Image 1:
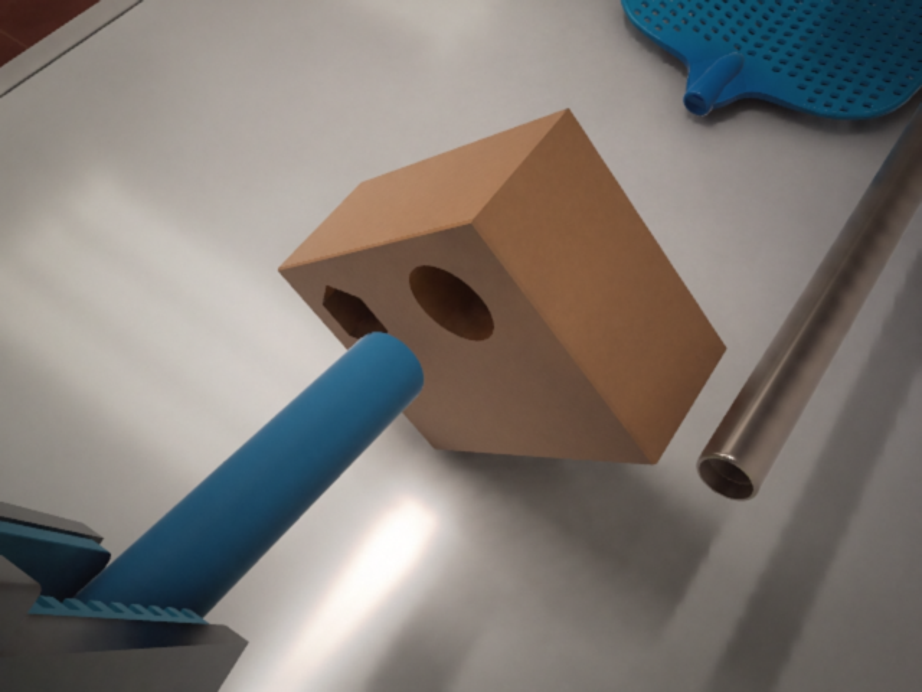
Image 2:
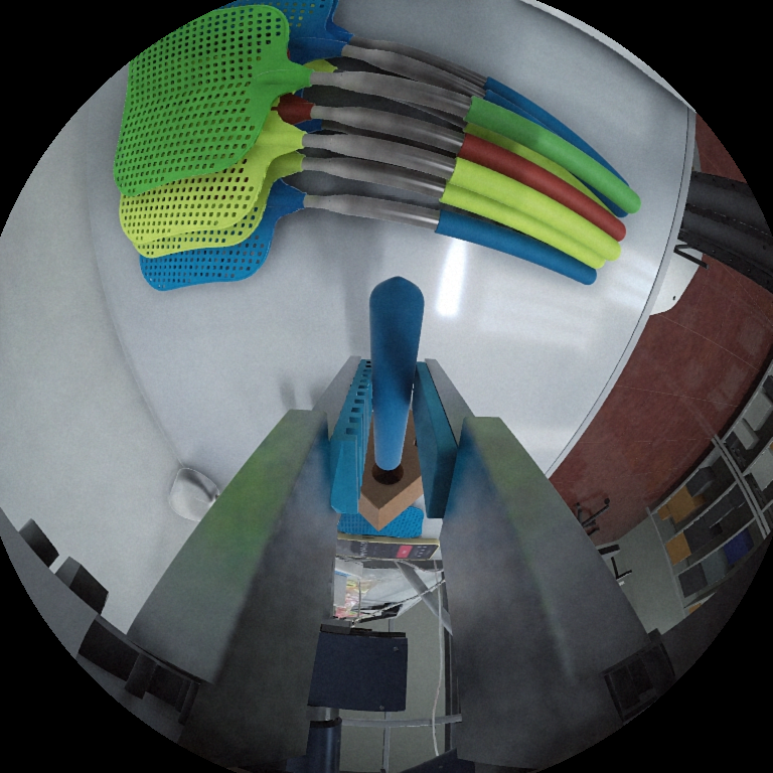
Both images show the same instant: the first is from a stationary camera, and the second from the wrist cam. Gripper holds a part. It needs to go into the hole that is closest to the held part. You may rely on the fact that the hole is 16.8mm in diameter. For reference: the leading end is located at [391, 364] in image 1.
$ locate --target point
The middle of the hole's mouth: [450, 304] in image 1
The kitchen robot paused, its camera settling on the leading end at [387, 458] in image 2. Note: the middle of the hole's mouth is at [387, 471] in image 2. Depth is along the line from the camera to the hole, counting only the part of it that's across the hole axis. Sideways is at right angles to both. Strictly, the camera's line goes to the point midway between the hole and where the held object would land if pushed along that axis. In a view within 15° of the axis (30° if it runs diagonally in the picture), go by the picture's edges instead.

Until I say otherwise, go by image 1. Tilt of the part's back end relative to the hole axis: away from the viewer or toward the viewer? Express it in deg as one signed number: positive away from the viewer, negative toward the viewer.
-14
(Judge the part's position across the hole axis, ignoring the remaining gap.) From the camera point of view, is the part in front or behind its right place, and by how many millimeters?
In front, 4 mm
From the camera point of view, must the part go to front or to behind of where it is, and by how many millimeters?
To behind, 4 mm
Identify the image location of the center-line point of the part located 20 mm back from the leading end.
[309, 444]
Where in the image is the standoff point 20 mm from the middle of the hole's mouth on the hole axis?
[378, 391]
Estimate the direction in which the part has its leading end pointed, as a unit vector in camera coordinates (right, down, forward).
[0.52, -0.54, 0.66]
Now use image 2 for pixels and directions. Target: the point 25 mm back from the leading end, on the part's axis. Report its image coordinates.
[389, 435]
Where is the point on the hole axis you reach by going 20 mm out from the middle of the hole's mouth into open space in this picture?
[389, 447]
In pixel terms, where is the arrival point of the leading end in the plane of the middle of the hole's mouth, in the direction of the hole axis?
[386, 477]
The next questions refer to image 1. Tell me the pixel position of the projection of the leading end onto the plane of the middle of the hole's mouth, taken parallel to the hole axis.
[453, 290]
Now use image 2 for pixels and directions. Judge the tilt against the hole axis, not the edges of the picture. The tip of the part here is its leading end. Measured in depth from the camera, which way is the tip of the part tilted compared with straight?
Away from the camera
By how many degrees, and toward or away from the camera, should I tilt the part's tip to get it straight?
15 degrees, toward the camera.
